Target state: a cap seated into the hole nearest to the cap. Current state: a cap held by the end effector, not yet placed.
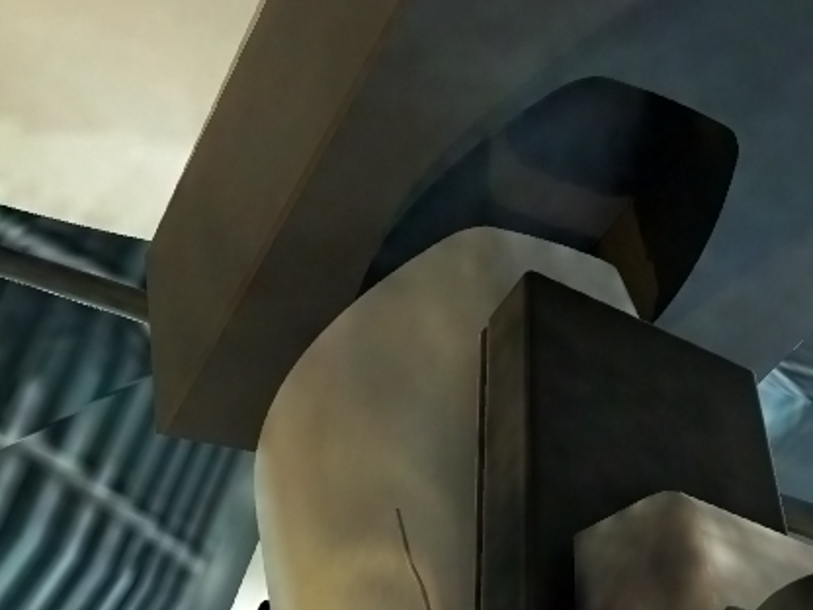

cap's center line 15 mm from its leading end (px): x=458, y=531

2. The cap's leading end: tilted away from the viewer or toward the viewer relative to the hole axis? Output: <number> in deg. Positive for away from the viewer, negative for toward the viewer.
-1

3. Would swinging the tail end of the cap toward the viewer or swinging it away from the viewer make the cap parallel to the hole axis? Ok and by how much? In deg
1° toward

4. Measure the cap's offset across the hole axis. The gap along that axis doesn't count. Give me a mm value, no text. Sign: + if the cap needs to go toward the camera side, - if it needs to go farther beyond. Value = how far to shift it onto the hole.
1.6

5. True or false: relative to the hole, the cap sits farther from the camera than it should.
True
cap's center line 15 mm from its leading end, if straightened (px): x=457, y=530
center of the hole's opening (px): x=527, y=285
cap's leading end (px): x=426, y=405
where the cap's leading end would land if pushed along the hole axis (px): x=408, y=331

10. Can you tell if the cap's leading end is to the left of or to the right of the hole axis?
left

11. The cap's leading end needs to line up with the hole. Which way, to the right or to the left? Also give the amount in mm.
12.9 mm right
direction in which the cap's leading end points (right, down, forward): [-0.18, -0.77, 0.61]
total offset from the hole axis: 13.0 mm
